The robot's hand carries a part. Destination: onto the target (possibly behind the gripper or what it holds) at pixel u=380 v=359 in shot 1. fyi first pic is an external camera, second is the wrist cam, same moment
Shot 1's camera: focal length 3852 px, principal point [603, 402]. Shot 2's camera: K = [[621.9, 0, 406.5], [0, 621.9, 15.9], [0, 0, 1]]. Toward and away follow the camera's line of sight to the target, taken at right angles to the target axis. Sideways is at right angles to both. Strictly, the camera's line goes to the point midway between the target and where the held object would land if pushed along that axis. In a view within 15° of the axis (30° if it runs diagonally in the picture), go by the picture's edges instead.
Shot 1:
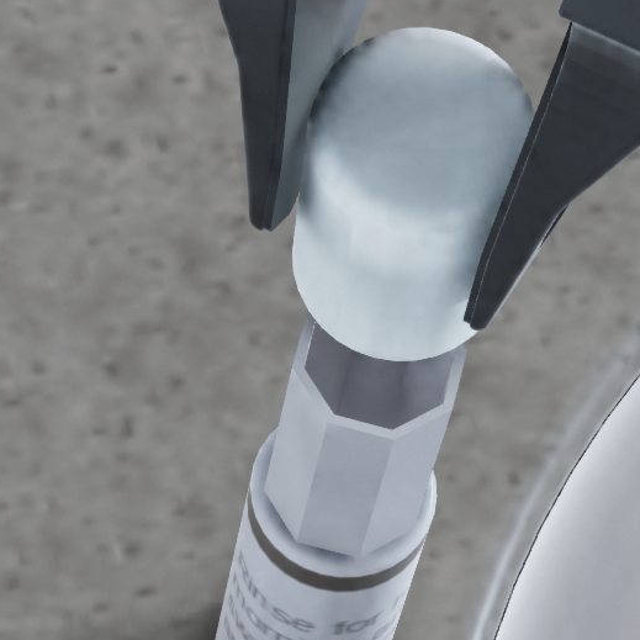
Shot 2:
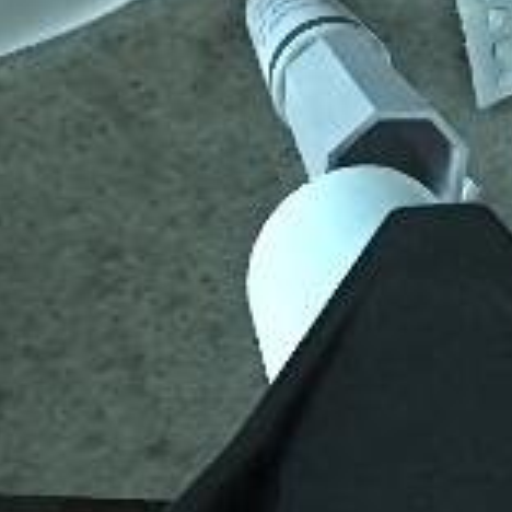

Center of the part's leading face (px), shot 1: [398, 267]
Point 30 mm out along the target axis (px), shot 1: [406, 263]
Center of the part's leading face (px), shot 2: [347, 254]
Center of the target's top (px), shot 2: [397, 179]
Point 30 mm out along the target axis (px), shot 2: [479, 305]
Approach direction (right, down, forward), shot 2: [-0.32, -0.23, 0.92]
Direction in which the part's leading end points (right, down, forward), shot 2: [-0.39, -0.20, 0.90]
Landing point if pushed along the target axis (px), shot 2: [341, 237]
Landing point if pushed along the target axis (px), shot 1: [395, 281]

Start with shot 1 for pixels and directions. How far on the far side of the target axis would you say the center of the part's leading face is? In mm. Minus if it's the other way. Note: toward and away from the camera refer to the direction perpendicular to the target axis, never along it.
12.4

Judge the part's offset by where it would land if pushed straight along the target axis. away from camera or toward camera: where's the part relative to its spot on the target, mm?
away from camera, 12.4 mm

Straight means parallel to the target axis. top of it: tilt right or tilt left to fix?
right

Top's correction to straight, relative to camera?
4° away from the camera.

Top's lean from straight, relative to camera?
4° toward the camera.

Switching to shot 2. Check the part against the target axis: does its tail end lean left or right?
Right
